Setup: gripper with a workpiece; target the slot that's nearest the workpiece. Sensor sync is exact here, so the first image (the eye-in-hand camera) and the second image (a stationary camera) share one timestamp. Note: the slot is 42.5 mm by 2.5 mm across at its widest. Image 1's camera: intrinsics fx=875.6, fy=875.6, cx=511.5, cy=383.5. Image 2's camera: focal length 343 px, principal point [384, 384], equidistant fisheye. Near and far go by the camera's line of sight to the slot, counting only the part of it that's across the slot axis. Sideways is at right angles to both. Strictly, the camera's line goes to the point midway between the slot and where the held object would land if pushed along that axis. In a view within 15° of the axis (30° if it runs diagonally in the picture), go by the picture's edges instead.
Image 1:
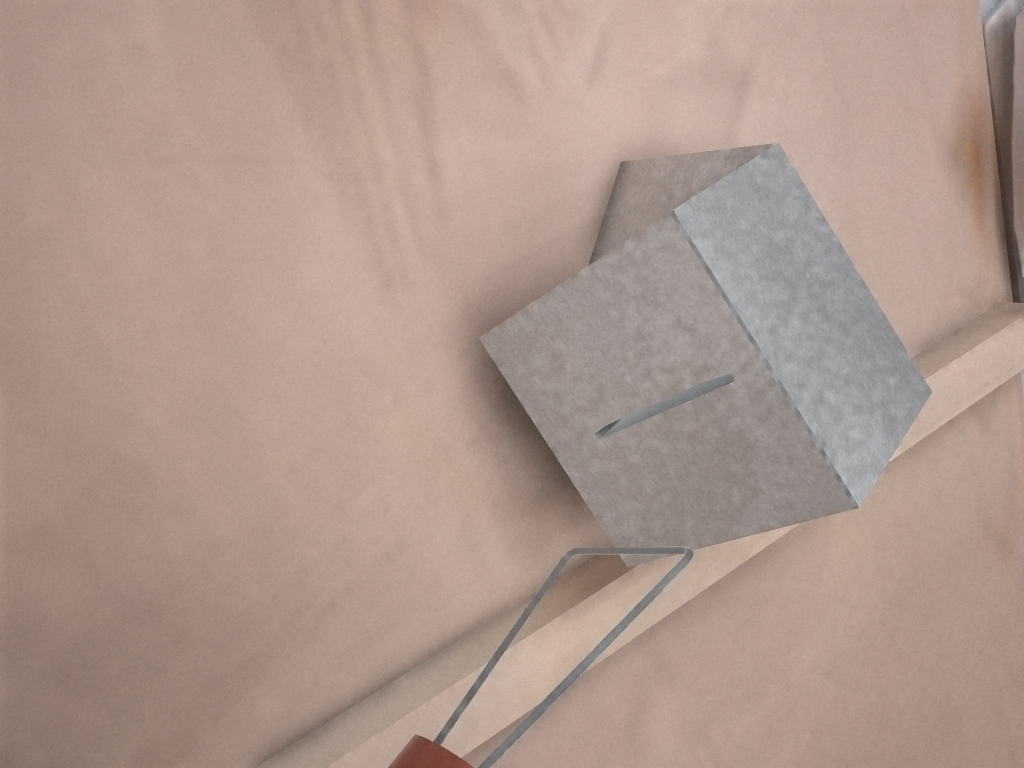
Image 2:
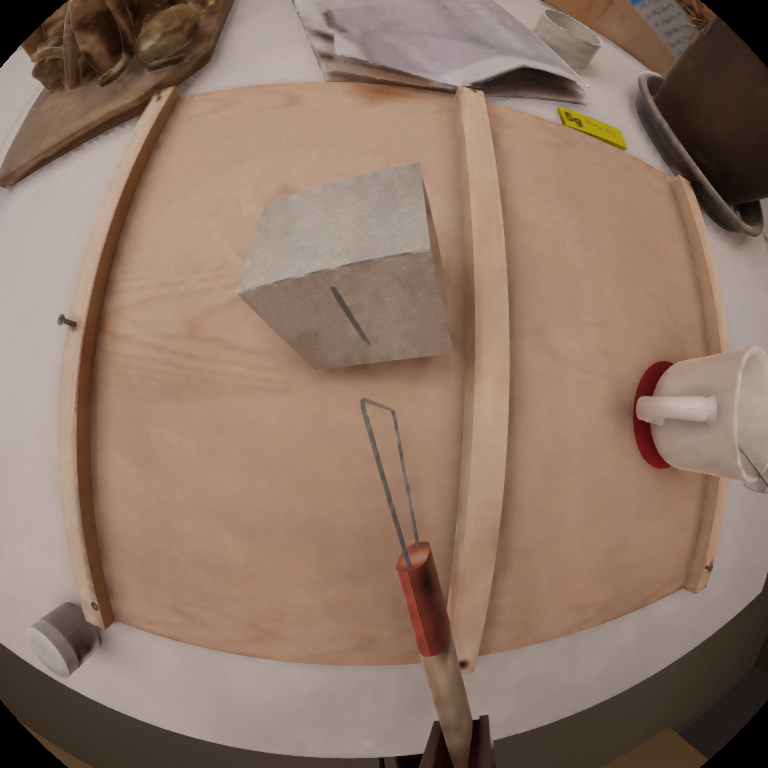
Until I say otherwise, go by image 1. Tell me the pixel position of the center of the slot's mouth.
[658, 408]
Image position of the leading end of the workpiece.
[627, 547]
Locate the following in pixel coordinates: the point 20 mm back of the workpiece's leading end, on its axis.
[563, 630]
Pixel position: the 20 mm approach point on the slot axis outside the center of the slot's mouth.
[610, 452]
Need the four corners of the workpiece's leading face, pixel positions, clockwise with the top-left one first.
[571, 546], [693, 543], [697, 549], [574, 550]
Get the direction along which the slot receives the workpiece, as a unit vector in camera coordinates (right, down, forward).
[0.60, -0.44, 0.67]
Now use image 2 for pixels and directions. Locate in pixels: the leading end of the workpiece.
[379, 403]
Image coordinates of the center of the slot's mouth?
[352, 320]
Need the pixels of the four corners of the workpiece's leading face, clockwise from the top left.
[358, 396], [363, 395], [393, 407], [390, 408]
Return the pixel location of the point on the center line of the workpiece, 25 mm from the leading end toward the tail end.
[398, 483]
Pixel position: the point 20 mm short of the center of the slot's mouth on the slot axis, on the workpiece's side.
[350, 366]
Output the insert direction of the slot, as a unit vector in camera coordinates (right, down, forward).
[0.00, -0.92, 0.40]
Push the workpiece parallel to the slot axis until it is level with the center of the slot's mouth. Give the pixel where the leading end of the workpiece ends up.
[380, 302]
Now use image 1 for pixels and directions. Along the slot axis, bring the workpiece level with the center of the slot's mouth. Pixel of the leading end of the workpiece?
[718, 448]
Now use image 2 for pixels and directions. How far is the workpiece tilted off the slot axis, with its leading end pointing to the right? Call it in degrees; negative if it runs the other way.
-14
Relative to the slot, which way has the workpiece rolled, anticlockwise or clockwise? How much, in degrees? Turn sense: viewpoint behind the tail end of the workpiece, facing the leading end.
1° clockwise
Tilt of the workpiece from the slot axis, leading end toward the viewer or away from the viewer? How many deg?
11° toward
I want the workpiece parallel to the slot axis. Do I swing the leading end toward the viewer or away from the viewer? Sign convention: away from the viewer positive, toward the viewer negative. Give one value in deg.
11
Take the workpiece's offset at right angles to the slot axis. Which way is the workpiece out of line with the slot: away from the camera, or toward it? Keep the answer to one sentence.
It is out of line toward the camera.
